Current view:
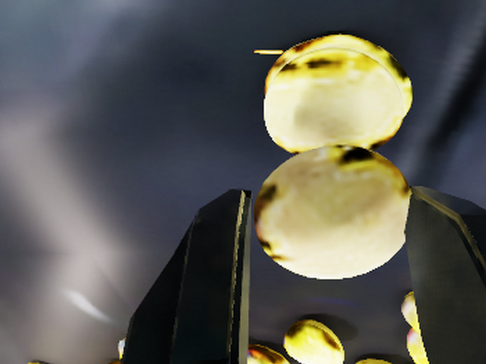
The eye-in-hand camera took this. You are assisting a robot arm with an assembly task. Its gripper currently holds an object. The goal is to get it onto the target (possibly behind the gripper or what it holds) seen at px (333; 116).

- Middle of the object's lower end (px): (335,212)
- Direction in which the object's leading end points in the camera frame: [0.06, -0.44, 0.90]
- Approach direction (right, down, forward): [0.04, -0.69, 0.73]
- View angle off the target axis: 38.0°
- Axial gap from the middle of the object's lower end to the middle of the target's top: 25.5 mm
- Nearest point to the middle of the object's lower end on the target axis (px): (336,193)
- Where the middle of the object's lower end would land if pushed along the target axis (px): (333,135)

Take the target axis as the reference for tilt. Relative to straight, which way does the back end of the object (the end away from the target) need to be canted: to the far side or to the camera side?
Far side

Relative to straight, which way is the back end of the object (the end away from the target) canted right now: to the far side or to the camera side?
Camera side

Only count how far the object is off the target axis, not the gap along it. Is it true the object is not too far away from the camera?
No
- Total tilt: 17.1°
